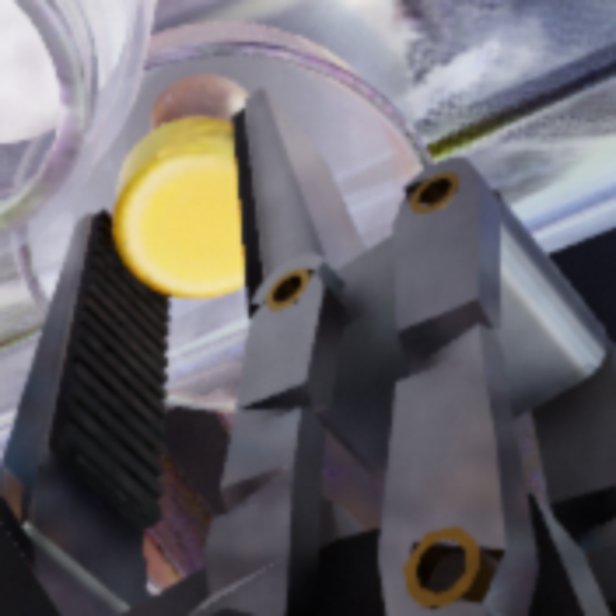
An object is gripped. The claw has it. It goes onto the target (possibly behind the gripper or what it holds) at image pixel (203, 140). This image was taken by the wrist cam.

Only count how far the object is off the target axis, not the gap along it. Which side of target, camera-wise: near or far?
Near.
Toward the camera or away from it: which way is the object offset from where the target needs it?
Toward
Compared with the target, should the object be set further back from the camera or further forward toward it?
Further back
